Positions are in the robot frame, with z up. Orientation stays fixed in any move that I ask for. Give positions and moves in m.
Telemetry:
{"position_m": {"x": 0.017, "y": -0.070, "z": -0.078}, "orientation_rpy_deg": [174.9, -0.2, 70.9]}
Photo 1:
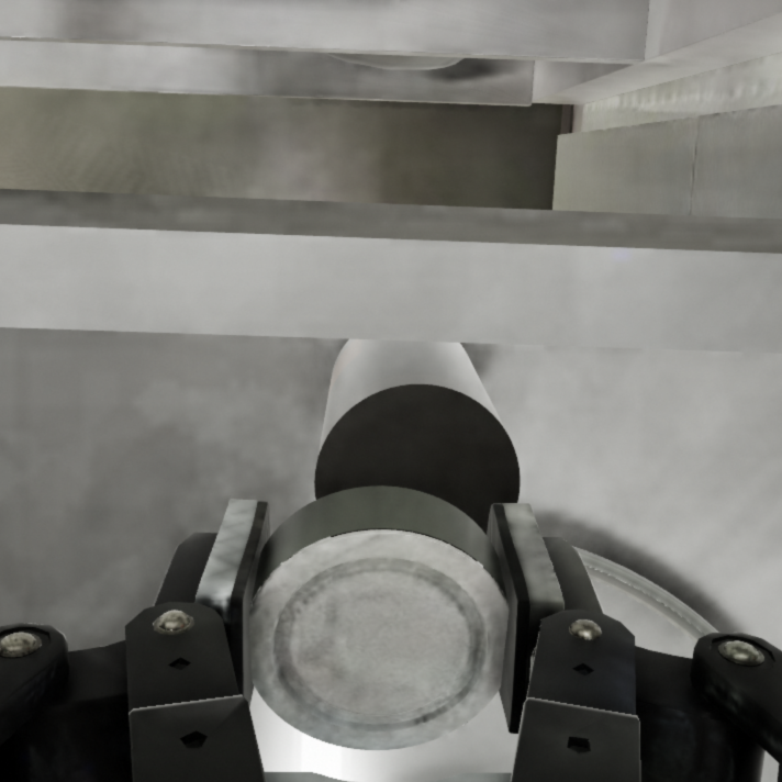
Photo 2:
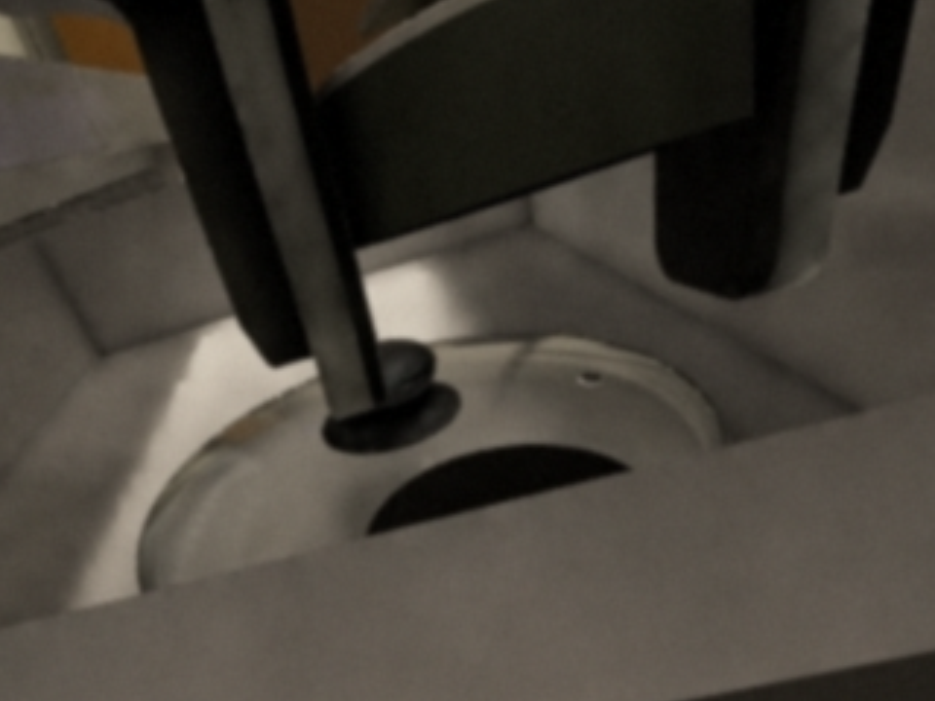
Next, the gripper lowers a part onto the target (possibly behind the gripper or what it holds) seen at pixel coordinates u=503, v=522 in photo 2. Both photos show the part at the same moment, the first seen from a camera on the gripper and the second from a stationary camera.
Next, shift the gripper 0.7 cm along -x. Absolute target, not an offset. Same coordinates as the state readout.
{"x": 0.010, "y": -0.070, "z": -0.078}
